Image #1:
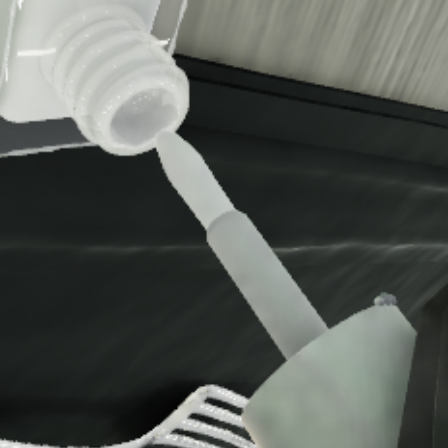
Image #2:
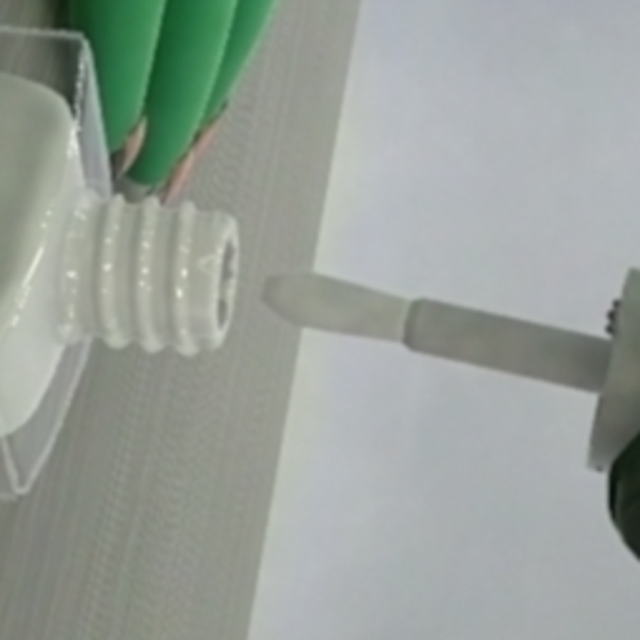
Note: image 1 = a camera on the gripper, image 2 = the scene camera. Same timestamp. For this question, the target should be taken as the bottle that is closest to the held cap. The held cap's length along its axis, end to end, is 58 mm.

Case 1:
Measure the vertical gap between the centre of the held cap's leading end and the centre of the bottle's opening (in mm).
2.9
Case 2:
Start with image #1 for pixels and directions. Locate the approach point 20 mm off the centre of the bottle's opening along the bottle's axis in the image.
(250, 261)
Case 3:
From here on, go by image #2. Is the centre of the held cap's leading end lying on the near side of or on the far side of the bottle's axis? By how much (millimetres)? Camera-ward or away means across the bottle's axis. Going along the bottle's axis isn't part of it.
0.4 mm to the far side
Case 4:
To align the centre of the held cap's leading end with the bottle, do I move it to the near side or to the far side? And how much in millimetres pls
0.4 mm to the near side
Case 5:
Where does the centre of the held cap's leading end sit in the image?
(264, 289)
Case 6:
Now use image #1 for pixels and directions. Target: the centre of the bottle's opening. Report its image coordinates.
(145, 118)
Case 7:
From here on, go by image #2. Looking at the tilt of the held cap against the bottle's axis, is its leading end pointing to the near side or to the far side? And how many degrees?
1° to the far side
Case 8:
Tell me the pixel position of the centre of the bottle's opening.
(227, 282)
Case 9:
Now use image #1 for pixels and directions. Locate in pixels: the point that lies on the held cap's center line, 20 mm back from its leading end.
(274, 296)
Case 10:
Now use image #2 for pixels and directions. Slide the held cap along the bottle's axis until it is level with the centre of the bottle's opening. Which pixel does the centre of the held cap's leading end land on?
(227, 285)
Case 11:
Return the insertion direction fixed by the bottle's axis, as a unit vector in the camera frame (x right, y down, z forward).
[-0.99, -0.10, 0.05]
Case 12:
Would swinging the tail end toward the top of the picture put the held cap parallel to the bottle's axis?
yes
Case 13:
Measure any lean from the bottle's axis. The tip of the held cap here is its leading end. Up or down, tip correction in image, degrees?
Down 7°
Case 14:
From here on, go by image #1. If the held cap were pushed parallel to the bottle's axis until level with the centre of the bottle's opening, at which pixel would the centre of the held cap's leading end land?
(149, 117)
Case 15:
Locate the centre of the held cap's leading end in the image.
(162, 136)
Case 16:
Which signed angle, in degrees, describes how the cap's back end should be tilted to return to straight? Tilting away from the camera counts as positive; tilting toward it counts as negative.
-6°
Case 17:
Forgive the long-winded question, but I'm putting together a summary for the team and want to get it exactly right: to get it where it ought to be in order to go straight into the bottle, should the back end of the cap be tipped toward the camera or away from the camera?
Toward
